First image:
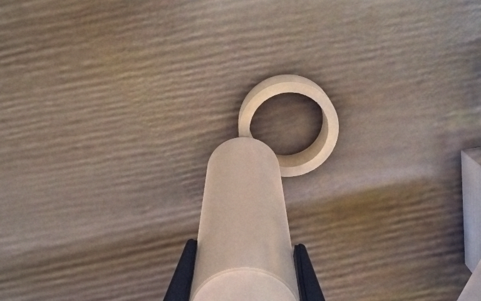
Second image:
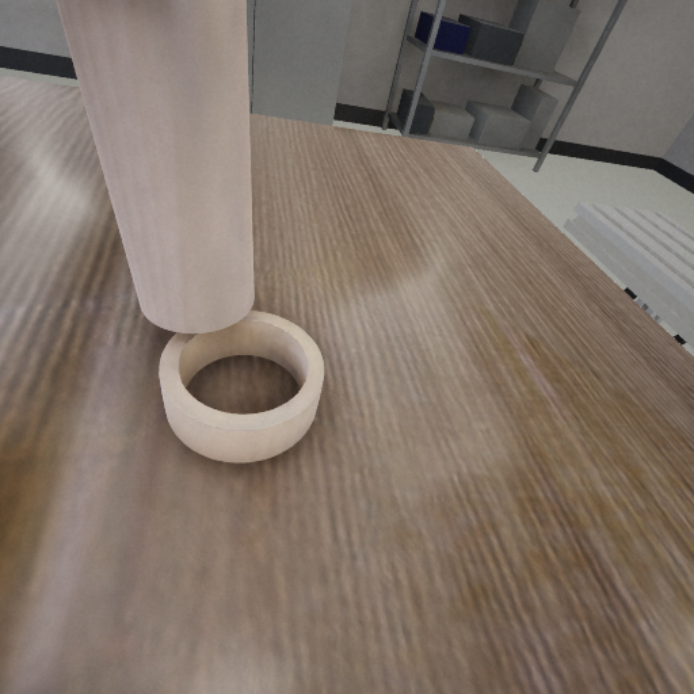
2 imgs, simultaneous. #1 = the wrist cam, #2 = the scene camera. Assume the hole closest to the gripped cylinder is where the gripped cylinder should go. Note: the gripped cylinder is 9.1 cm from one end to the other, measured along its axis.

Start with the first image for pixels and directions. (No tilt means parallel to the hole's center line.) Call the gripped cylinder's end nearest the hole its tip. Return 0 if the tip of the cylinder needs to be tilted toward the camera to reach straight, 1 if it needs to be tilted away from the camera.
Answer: 1
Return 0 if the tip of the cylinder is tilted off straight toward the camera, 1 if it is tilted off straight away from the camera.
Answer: 0
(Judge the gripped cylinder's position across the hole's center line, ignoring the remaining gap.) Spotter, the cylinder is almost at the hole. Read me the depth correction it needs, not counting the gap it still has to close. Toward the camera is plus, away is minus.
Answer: +13.4 mm
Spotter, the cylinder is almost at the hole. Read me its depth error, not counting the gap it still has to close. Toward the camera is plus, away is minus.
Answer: -13.4 mm
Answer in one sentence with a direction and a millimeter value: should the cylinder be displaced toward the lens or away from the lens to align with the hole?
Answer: It should be displaced 13.4 mm toward the lens.
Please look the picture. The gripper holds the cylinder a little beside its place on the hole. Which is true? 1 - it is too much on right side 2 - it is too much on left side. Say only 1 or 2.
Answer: 2
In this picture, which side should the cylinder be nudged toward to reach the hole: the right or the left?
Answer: It should be nudged toward the right.
